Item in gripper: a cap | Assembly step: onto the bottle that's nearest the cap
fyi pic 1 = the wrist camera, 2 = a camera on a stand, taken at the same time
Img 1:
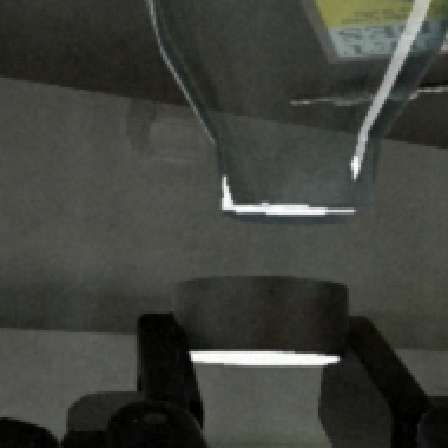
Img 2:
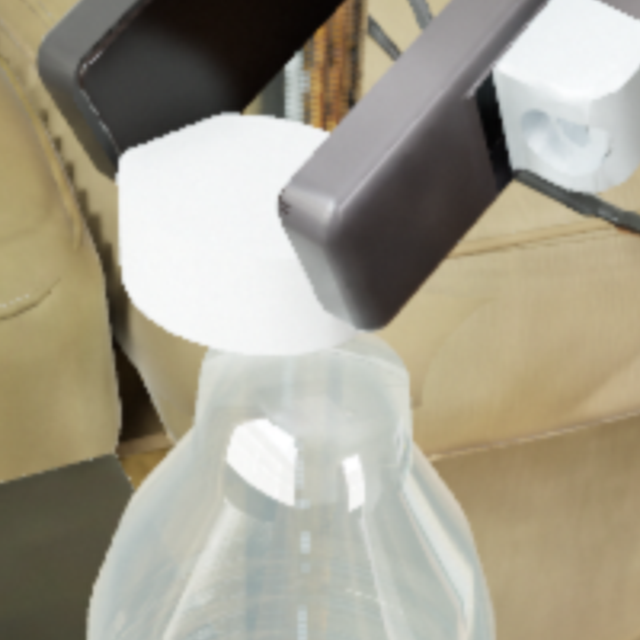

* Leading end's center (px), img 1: [259, 289]
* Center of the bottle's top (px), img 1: [295, 213]
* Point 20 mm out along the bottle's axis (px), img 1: [294, 330]
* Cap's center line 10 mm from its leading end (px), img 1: [258, 347]
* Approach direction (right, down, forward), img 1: [0.04, -0.99, 0.13]
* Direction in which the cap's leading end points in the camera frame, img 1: [0.04, -0.98, 0.18]
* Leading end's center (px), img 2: [257, 276]
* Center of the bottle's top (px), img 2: [306, 376]
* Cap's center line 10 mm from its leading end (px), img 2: [260, 198]
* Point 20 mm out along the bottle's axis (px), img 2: [312, 236]
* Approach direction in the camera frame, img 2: [-0.17, 0.66, 0.73]
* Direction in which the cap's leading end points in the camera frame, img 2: [-0.20, 0.69, 0.69]
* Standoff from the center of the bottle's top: 0.0130 m
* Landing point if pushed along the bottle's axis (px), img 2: [256, 365]
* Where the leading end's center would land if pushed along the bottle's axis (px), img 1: [260, 215]
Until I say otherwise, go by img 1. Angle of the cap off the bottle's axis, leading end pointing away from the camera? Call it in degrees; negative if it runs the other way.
+3
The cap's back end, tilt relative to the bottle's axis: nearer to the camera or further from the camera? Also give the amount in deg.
Nearer, 3°
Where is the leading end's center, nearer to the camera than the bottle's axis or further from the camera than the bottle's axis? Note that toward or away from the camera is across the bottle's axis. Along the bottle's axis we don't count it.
Further
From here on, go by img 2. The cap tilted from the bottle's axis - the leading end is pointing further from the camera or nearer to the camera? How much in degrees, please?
Nearer, 2°
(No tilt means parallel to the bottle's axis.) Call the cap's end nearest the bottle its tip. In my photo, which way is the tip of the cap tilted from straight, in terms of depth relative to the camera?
Toward the camera
